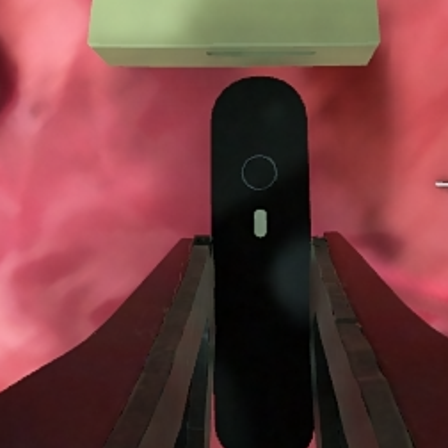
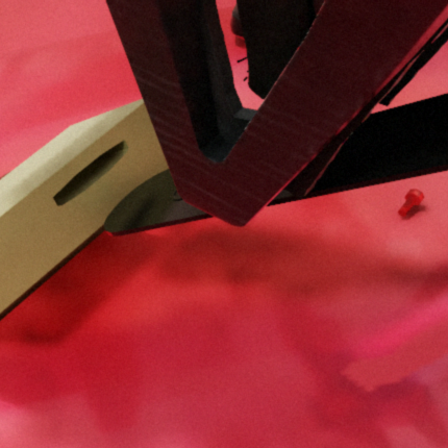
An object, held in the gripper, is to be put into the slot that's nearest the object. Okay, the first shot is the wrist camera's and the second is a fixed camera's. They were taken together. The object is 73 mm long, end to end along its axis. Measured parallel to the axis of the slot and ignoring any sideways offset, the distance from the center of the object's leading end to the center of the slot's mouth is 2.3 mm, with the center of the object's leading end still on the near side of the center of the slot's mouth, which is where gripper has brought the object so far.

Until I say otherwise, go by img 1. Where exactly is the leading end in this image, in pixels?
[257, 76]
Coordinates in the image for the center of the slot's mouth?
[261, 53]
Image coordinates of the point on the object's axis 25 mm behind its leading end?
[260, 213]
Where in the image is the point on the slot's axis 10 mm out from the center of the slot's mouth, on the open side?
[261, 110]
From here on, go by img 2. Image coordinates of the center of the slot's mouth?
[92, 173]
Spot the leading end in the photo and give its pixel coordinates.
[117, 208]
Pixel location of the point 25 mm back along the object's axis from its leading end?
[226, 182]
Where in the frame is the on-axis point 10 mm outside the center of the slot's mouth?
[130, 161]
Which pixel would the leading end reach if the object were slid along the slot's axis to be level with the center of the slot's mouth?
[109, 210]
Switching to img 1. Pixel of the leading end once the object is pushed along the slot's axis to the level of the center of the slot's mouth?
[257, 64]
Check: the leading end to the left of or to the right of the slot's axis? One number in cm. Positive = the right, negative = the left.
-0.1
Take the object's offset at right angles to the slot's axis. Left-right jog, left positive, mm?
-1 mm
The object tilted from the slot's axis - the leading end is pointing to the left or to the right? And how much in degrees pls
1° left
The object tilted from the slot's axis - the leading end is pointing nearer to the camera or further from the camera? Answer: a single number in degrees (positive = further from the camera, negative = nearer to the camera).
-1
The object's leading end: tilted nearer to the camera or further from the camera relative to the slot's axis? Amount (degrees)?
1° nearer
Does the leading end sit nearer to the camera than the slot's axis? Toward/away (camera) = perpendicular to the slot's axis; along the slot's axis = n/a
No
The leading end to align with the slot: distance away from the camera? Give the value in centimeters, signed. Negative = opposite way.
-0.7
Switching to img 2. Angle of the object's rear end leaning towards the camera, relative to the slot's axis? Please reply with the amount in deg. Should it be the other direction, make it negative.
-1
